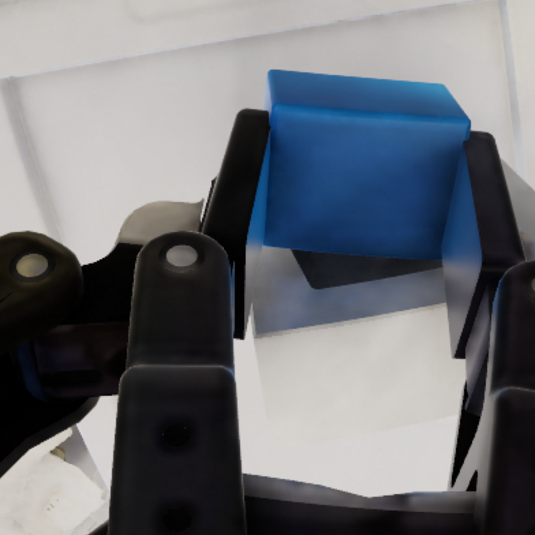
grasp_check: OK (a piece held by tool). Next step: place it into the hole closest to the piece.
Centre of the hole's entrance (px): (389, 252)
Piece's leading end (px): (346, 232)
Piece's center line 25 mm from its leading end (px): (362, 116)
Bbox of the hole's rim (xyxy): [289, 219, 492, 288]
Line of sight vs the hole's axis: 60°
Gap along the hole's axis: 5 mm
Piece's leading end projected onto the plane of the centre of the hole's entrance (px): (348, 253)
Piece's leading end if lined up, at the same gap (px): (388, 230)
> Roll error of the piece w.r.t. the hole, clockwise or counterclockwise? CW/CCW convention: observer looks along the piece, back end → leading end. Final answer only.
Clockwise
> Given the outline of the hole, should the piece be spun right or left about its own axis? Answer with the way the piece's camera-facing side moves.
Right
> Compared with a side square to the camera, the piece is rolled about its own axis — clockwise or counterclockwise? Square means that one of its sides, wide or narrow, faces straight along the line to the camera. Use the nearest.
Counterclockwise
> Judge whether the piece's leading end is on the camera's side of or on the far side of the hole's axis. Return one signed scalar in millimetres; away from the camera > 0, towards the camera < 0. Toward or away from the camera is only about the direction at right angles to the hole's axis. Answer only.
+1
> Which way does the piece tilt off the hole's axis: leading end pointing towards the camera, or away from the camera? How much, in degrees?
Away, 5°
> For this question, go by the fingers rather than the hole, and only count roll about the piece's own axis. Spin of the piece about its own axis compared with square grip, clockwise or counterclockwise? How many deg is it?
Counterclockwise, 2°
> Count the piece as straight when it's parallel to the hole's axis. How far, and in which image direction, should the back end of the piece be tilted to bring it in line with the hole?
11° to the left
